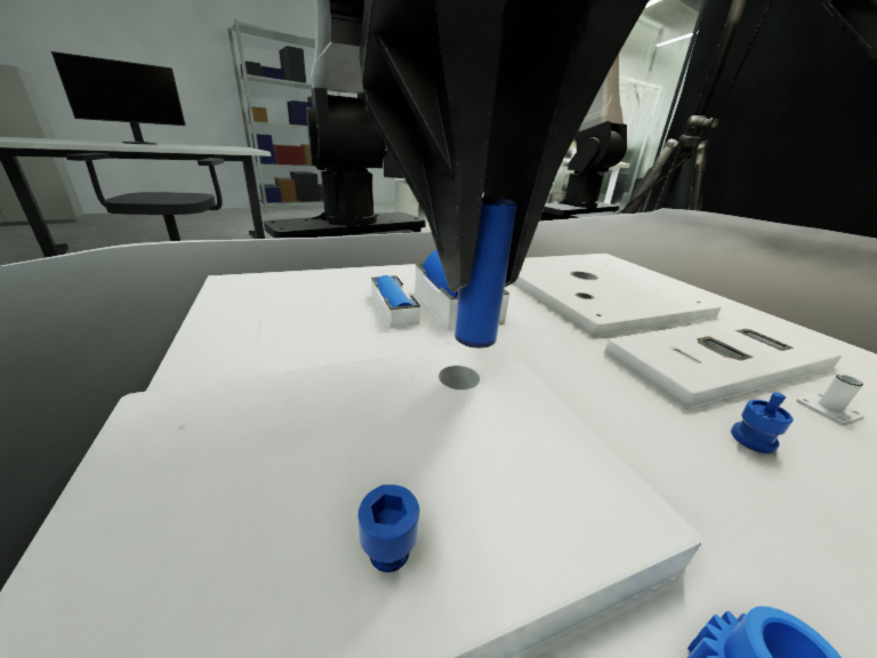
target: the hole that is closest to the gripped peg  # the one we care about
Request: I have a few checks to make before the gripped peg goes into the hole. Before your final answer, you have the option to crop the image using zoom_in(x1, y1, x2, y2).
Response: zoom_in(290, 150, 620, 480)
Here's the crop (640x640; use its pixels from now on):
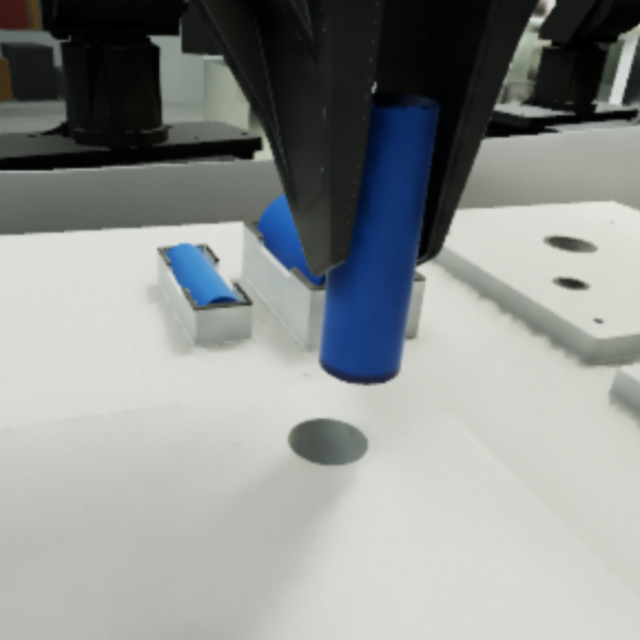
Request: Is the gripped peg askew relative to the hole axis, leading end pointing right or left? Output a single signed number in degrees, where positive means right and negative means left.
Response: -0.1
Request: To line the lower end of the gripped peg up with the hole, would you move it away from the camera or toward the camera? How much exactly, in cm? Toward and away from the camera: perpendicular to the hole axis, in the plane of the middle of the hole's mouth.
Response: Away, 0.03 cm
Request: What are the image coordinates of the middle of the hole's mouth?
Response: (328, 440)
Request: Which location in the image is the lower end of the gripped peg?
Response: (359, 365)
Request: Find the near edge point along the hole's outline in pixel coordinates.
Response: (324, 464)
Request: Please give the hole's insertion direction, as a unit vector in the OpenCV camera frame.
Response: [-0.06, 0.89, 0.46]
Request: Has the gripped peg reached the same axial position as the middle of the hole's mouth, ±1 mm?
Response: No
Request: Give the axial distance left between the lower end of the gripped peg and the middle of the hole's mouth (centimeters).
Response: 1.87 cm
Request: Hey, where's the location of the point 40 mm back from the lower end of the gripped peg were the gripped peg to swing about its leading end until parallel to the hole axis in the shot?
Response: (383, 159)
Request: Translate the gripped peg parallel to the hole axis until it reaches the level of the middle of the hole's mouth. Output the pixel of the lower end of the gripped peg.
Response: (349, 444)
